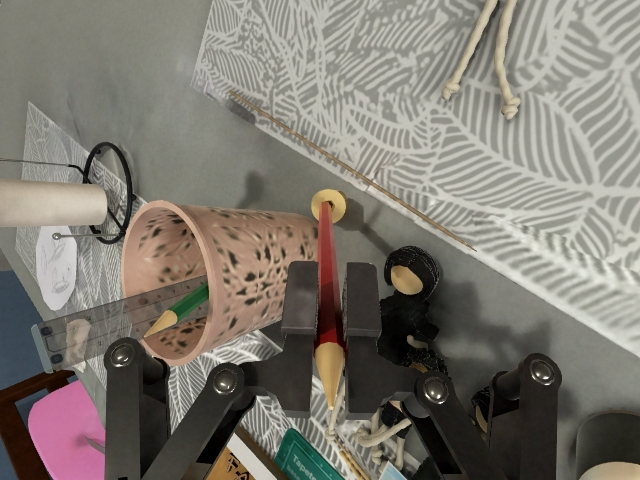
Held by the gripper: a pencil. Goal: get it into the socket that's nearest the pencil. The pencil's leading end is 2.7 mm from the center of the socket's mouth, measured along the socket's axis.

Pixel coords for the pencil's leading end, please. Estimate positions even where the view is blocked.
x=325, y=206

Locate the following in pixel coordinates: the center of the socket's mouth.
x=328, y=206

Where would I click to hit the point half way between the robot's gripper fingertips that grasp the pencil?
x=331, y=274

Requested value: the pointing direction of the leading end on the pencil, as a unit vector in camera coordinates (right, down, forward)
[0.01, -0.30, 0.95]

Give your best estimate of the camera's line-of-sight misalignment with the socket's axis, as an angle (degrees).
4°

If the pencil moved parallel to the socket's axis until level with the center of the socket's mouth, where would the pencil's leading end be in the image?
x=324, y=206

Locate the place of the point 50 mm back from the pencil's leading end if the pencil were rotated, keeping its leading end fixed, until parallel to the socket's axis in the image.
x=329, y=209

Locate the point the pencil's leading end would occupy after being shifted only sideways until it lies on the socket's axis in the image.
x=328, y=206

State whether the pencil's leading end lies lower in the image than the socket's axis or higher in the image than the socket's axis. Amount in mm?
higher, 0.3 mm

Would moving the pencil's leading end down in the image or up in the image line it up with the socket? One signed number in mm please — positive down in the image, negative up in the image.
0.3

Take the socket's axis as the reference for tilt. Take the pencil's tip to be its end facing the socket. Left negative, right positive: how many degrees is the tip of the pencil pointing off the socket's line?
2°

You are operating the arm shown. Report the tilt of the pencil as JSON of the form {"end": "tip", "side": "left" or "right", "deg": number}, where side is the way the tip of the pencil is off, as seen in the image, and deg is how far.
{"end": "tip", "side": "right", "deg": 2}

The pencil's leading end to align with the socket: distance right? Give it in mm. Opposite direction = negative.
2.4

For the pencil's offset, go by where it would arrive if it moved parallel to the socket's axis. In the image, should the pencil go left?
No

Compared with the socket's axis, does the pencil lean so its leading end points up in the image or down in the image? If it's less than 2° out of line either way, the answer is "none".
up

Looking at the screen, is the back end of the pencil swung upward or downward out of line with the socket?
downward
